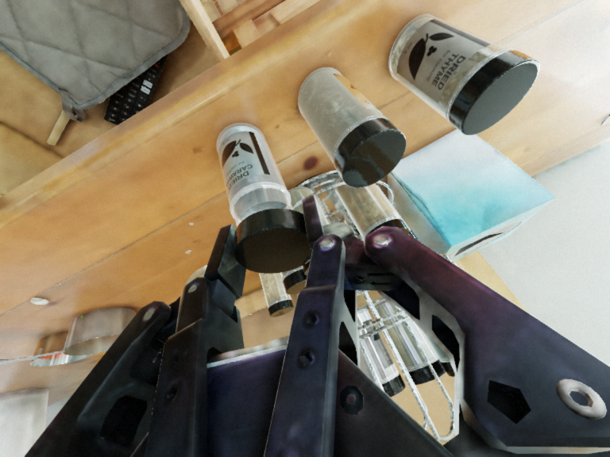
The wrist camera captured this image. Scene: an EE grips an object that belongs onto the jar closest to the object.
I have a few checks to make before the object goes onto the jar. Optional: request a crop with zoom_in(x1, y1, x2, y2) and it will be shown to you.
zoom_in(150, 120, 340, 310)
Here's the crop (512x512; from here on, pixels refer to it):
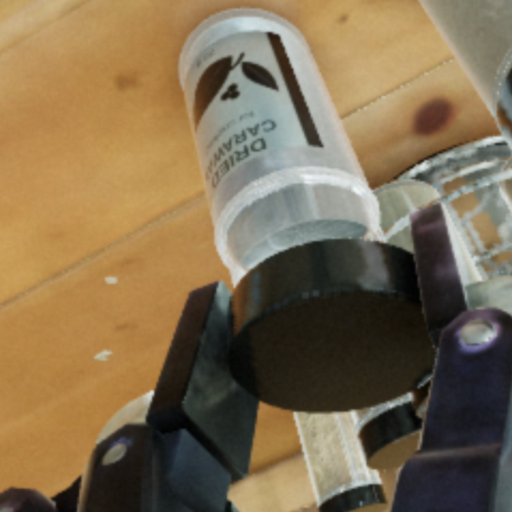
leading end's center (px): (338, 311)
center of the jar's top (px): (313, 270)
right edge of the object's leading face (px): (440, 291)
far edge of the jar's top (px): (327, 309)
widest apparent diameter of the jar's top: 159 px
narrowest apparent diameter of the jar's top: 93 px
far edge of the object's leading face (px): (353, 364)
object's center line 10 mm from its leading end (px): (342, 350)
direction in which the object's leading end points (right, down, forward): [-0.18, -0.77, 0.61]
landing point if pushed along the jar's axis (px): (309, 227)
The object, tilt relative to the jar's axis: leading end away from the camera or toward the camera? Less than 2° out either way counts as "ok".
away
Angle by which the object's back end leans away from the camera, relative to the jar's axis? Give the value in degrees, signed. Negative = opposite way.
-6
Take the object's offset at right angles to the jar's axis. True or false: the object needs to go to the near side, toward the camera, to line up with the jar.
False
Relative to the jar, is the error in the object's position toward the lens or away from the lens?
Toward the lens
